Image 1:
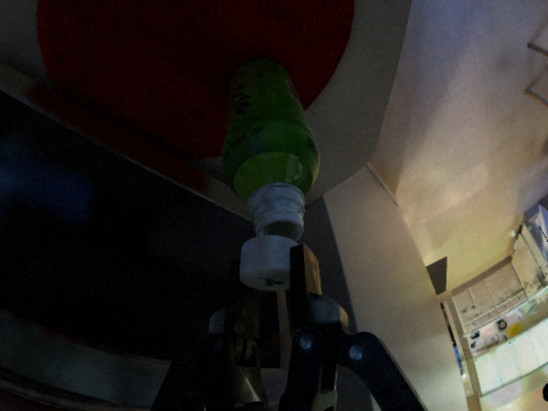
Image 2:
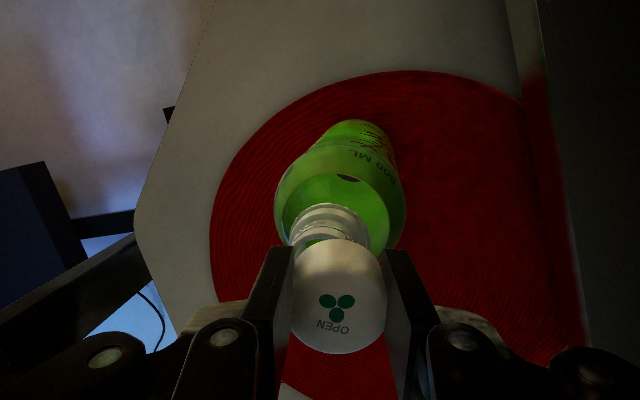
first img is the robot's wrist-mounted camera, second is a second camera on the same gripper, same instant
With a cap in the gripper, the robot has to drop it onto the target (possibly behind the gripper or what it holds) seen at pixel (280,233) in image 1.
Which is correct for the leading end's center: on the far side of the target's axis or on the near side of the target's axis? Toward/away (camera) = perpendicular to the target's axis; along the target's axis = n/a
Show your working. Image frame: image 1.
Image 1: leading end at (271, 249), target at (280, 233)
Image 2: leading end at (336, 280), target at (322, 266)
Let g be the gap along the axis, d the offset away from image 1's camera, and s the offset to the right in image 1
s ≈ -5.4 mm
In image 1 it looks 7.3 mm out along the axis: 0.82 g + 0.57 d + 0.01 s = 7.3
In image 2 it looks 2.8 mm out along the axis: 0.49 g - 0.86 d - 0.15 s = 2.8
Solving: g = 7.6 mm, d = 2.0 mm
So: far side
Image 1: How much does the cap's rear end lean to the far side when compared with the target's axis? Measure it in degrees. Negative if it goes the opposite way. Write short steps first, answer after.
Leading end at (271, 249)
10 mm back along its center line: (270, 267)
If it were straight, that would be at (272, 266)
The difference has a component of 0.5 px to the far side
At about 0.95 px/mm, that's 0.5 / 0.95 = 0.5 mm
Its rear end leans asin(0.5 / 10) = 3° that way, so its leading end points to the near side
So: 3
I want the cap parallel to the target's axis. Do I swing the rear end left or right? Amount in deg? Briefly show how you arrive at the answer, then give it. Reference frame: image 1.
Leading end at (271, 249)
10 mm back along its center line: (270, 267)
If it were straight, that would be at (272, 266)
The difference has a component of 2.1 px left
At about 2.06 px/mm, that's 2.1 / 2.06 = 1.0 mm
Its rear end leans asin(1.0 / 10) = 6° that way, so its leading end points right
So: 6 degrees right
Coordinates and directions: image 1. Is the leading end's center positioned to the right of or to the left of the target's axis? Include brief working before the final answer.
Leading end at (271, 249), target at (280, 233)
Gap along the axis ≈ 7.5 mm
Pushed straight on, it lands at (269, 237)
Its miss has a component of 10.5 px left
Scale that way ≈ 1.92 px/mm
Offset = 10.5 / 1.92 = 5.5 mm
So: left
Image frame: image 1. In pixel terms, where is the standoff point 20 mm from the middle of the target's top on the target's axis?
(284, 268)
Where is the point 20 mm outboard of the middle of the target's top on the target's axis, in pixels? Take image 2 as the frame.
(312, 299)
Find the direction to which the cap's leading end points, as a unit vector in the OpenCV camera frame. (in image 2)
[0.04, -0.30, 0.95]
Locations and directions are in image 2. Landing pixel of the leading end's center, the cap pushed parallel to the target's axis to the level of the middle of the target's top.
(338, 268)
